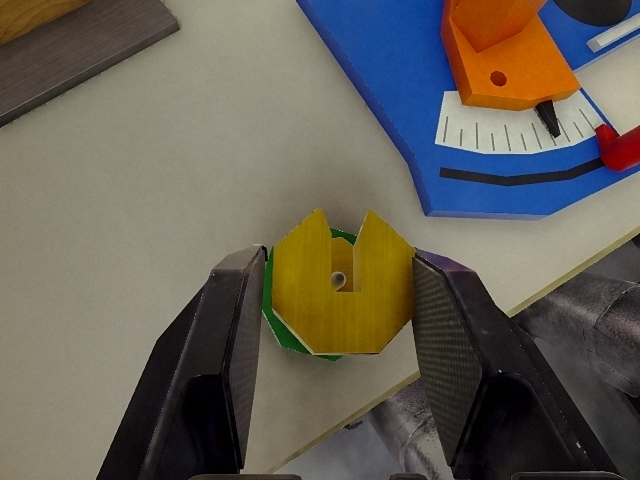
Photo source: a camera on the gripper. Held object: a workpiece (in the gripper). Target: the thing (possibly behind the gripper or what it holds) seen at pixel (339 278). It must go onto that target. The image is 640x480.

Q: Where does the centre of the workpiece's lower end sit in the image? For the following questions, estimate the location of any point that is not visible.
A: (340, 287)
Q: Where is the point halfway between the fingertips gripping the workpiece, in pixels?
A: (342, 247)
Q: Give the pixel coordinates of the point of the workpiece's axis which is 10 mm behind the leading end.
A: (344, 279)
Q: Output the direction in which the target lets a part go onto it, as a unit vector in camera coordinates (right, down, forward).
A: [-0.13, 0.24, 0.96]
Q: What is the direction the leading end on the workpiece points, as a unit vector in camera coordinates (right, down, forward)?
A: [-0.06, 0.31, 0.95]
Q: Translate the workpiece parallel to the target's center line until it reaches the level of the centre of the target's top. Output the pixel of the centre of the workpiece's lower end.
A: (328, 295)
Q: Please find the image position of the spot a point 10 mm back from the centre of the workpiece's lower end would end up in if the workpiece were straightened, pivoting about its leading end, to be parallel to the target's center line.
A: (347, 282)
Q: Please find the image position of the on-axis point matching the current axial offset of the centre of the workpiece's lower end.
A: (352, 267)
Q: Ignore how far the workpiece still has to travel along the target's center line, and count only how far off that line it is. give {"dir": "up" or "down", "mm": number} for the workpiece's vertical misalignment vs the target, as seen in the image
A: {"dir": "down", "mm": 6}
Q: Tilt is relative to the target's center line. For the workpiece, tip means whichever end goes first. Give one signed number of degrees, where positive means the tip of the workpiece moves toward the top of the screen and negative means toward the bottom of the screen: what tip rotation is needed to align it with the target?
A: 4
